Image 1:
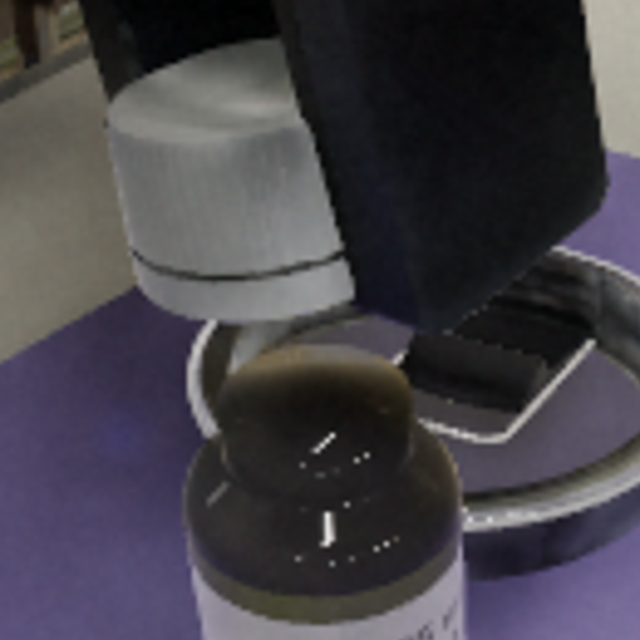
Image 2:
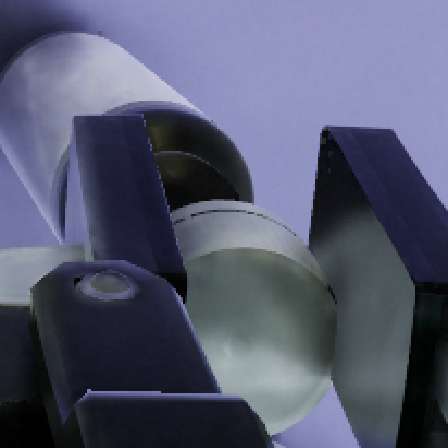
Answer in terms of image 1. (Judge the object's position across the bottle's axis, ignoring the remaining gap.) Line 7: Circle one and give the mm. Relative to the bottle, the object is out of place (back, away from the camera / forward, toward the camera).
Forward, toward the camera, 2.6 mm
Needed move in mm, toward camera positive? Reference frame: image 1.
-2.6 mm
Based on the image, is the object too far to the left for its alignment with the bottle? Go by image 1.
Yes
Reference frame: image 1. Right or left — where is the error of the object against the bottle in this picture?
Left
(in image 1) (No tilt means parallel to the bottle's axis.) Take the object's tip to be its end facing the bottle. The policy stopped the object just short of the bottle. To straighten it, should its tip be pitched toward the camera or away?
Its tip should be pitched away from the camera.
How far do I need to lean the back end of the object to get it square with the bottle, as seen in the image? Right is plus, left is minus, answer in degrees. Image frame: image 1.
6.5°
